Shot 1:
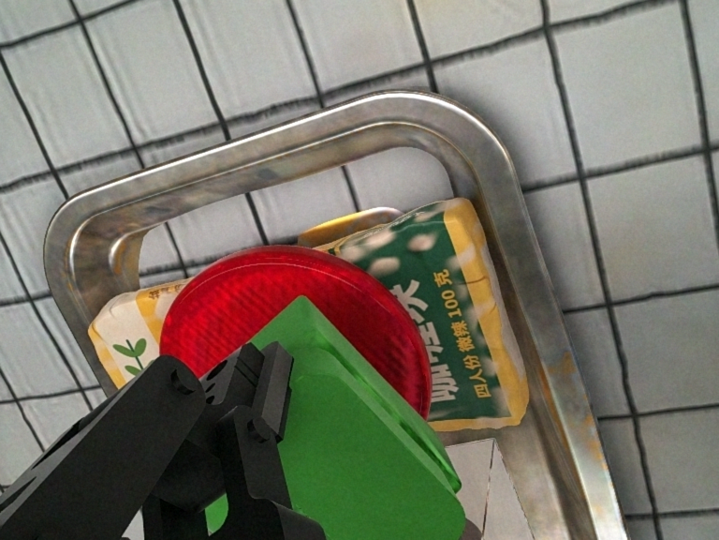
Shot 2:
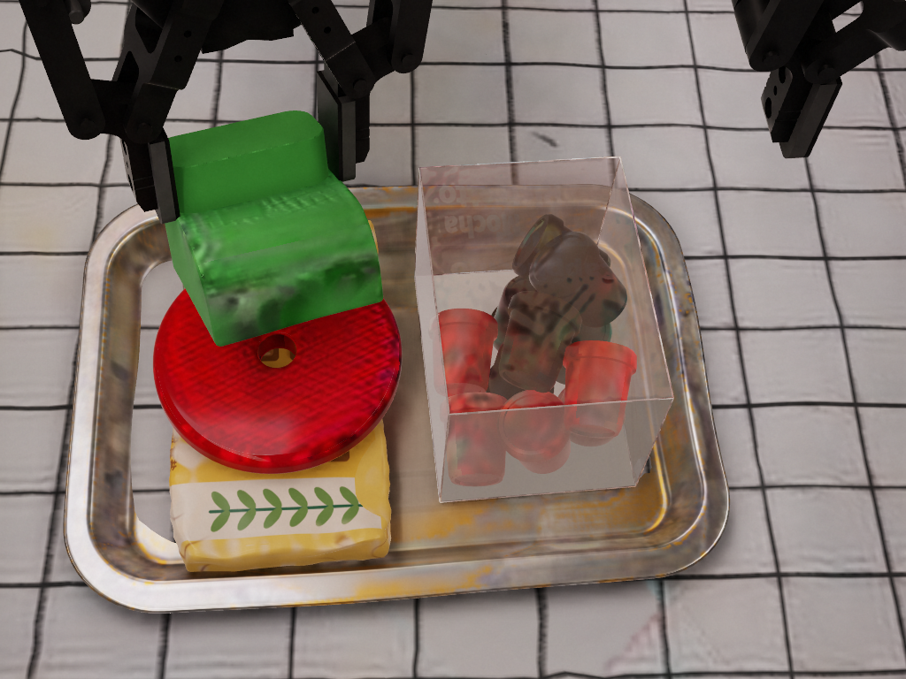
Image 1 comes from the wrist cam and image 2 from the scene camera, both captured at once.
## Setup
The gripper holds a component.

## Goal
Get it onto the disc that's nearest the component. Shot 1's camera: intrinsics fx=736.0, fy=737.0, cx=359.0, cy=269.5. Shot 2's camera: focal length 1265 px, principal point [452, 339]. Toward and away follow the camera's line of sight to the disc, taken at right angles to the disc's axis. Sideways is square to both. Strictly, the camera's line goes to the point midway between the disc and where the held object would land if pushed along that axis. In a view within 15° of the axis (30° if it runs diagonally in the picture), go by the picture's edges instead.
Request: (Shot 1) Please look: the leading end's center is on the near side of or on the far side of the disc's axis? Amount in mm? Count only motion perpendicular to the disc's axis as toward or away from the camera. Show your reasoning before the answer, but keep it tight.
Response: Shot 1: leading end at [296, 432], disc at [284, 385]
Shot 2: leading end at [276, 284], disc at [275, 350]
Let g be the gap along the axis, d the offset away from shot 1's camera, and s the offset to the right in shot 1
s ≈ 10.6 mm
In shot 1 it looks 10.7 mm out along the axis: 0.62 g + 0.78 d - 0.03 s = 10.7
In shot 2 it looks 24.8 mm out along the axis: 0.5 g - 0.7 d + 0.51 s = 24.8
Solving: g = 27.7 mm, d = -7.9 mm
Answer: near side, 7.9 mm

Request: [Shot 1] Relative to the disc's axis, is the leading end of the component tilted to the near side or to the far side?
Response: far side

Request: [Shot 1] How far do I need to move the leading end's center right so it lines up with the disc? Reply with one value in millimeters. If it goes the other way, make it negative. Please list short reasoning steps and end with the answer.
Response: Leading end at [296, 432], disc at [284, 385]
Gap along the axis ≈ 27.6 mm
Pushed straight on, it lands at [321, 383]
Its miss has a component of 30.9 px right
Scale that way ≈ 2.91 px/mm
Offset = 30.9 / 2.91 = 10.6 mm
Answer: -10.6

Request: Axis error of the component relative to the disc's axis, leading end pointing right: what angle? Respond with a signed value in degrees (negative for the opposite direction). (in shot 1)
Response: -15

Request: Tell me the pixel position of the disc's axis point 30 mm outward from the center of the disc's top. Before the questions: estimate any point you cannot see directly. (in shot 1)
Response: [253, 437]

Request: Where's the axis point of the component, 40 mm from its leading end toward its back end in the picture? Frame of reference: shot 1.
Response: [309, 498]

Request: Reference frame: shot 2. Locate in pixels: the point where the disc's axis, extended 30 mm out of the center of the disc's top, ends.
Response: [270, 311]

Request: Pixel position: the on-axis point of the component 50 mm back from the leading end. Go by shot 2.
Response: [258, 165]

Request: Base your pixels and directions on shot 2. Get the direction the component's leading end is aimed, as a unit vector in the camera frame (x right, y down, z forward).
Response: [0.05, 0.83, 0.56]

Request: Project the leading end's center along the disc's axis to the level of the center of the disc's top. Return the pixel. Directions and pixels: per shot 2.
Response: [281, 322]

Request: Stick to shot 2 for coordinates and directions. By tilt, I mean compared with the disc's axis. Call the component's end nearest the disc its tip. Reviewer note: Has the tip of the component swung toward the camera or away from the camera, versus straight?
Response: The tip has swung 26° toward the camera.
